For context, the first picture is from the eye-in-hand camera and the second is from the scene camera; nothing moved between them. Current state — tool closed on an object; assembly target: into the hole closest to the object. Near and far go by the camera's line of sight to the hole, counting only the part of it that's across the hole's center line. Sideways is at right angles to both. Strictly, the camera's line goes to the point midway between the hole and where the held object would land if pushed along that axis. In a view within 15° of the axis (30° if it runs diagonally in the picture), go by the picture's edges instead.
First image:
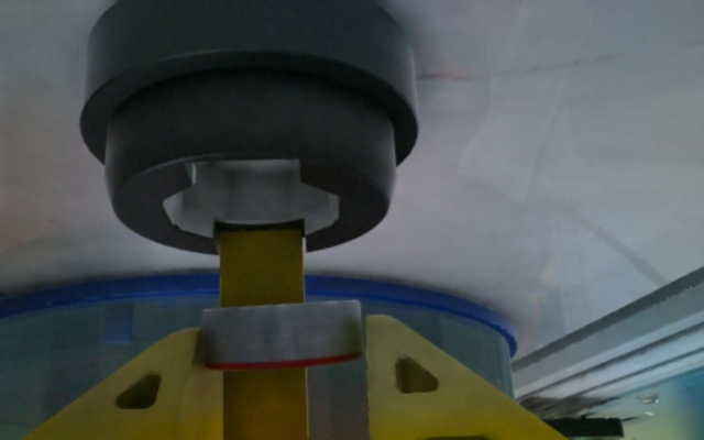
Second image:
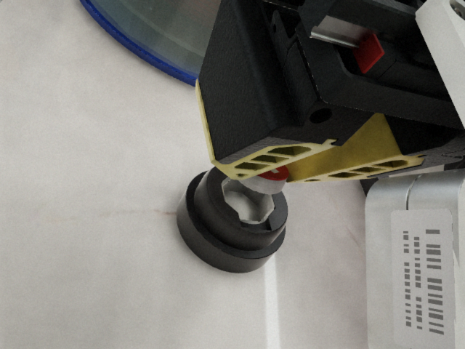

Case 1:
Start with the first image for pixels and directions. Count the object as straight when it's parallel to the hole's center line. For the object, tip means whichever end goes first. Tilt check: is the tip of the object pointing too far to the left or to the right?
left

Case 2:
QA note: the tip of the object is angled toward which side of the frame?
Left

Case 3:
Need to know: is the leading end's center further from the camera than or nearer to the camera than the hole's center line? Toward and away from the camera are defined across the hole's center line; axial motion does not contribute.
Nearer

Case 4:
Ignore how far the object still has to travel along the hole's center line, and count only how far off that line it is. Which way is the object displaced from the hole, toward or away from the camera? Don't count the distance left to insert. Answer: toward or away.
toward

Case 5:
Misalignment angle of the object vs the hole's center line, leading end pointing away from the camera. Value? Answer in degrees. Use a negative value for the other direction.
-15.9
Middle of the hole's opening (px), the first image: [252, 208]
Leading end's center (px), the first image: [281, 304]
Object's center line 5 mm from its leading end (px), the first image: [283, 340]
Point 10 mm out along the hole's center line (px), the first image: [252, 272]
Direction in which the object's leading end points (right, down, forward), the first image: [-0.06, -0.99, 0.09]
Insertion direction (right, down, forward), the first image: [-0.04, -0.93, 0.37]
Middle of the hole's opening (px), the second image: [249, 198]
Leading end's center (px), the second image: [257, 179]
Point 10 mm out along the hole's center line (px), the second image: [259, 184]
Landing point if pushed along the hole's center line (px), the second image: [242, 201]
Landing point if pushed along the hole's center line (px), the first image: [279, 201]
